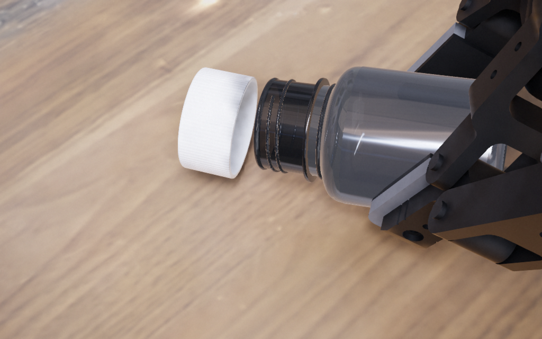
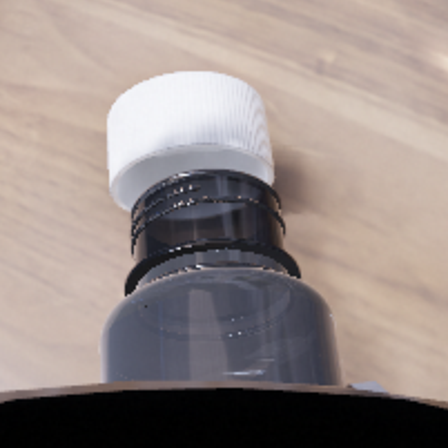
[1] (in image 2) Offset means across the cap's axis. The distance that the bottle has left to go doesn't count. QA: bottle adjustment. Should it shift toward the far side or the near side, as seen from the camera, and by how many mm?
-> Far side, 2.1 mm
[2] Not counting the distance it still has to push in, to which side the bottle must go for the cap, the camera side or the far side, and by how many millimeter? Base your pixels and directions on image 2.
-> To the far side, 2.1 mm.
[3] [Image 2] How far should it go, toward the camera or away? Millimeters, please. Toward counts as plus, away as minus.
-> -2.1 mm
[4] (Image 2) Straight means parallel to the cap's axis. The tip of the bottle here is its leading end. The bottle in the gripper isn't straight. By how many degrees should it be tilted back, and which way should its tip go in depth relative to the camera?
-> 8°, tip toward the camera
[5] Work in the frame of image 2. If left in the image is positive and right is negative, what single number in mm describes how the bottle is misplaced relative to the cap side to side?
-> -2.4 mm
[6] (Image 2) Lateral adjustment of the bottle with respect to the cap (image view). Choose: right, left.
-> Left
